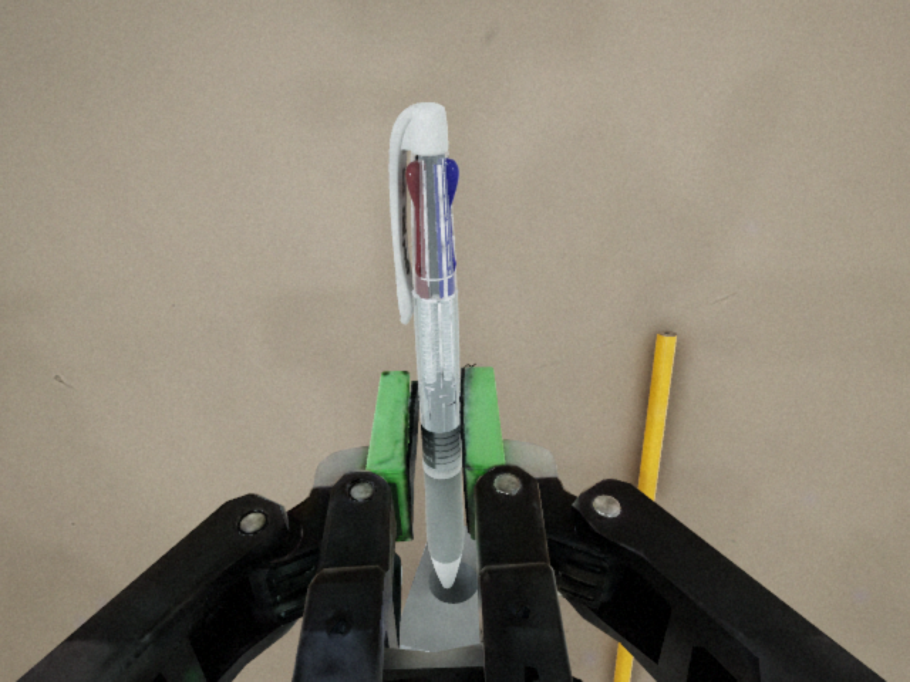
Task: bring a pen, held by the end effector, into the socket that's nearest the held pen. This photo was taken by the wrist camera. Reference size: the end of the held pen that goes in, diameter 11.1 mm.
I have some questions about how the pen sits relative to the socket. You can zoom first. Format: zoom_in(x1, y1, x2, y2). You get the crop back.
zoom_in(340, 480, 490, 630)
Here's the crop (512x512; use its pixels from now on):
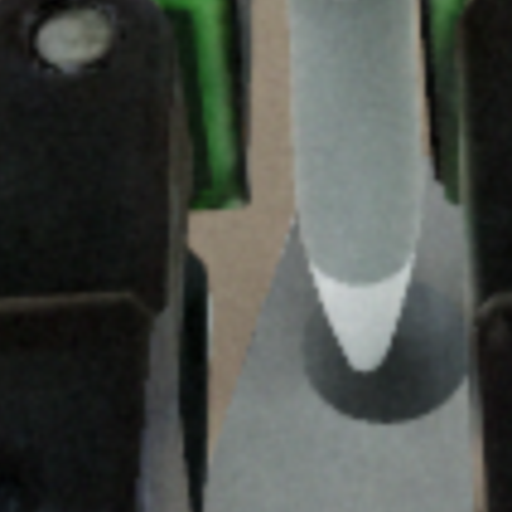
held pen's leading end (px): (365, 356)
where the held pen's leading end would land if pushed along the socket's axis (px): (365, 363)
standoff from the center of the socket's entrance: 1 mm
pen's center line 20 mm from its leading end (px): (359, 209)
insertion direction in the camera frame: [0.00, 0.85, 0.52]
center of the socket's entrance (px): (386, 347)
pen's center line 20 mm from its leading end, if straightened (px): (363, 209)

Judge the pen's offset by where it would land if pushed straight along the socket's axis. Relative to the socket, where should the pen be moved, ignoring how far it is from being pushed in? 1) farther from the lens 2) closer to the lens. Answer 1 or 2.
1
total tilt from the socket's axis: 0.9 degrees
